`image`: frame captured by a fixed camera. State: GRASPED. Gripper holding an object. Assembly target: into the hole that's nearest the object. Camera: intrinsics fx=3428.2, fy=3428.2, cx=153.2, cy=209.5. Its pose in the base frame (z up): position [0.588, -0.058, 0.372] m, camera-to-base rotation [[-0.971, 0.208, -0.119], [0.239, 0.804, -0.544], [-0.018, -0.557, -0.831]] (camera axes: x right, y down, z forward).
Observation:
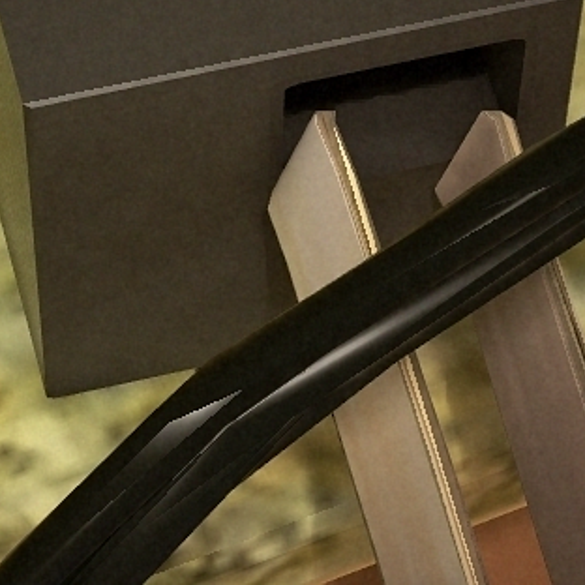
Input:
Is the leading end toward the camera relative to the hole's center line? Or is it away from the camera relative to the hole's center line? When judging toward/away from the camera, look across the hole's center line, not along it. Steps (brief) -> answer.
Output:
Leading end at (385, 151), hole at (401, 117)
Gap along the axis ≈ 2.2 mm
Pushed straight in, it lands at (380, 136)
Its miss has a component of 10.9 px away from the camera
Scale that way ≈ 4.68 px/mm
Offset = 10.9 / 4.68 = 2.3 mm
=> away
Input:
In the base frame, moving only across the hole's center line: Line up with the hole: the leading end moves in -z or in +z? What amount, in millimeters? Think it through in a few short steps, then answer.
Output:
Move right ≈ 3.0 mm, along [-0.97, 0.00, 0.22]
Move away from the camera ≈ -2.3 mm, along [-0.22, 0.00, -0.97]
z: 3.0 × 0.22 + -2.3 × -0.97 = 2.9 mm
=> +z, 2.9 mm
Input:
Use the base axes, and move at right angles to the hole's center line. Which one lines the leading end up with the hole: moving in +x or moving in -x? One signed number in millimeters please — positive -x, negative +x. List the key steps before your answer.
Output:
Move right ≈ 3.0 mm, along [-0.97, 0.00, 0.22]
Move away from the camera ≈ -2.3 mm, along [-0.22, 0.00, -0.97]
x: 3.0 × -0.97 + -2.3 × -0.22 = -2.4 mm
=> 2.4
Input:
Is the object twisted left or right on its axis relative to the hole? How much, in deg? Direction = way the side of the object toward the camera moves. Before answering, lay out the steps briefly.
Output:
Across its leading end, its midline runs from (288, 151) to (481, 150)
Matched to the hole, that would run from (282, 171) to (488, 131)
So it's rolled about 18° right
=> right, 18 deg
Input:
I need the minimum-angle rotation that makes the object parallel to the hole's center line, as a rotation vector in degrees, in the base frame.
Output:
[1, 0, 1]
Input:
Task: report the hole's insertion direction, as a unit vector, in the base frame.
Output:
[0.00, -1.00, 0.00]
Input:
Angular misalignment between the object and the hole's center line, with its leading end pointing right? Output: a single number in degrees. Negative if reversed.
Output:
1
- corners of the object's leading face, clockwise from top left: (313, 105), (508, 105), (454, 194), (264, 196)
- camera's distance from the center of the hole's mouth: 40.0 cm
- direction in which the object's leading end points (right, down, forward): [-0.22, -0.82, 0.54]
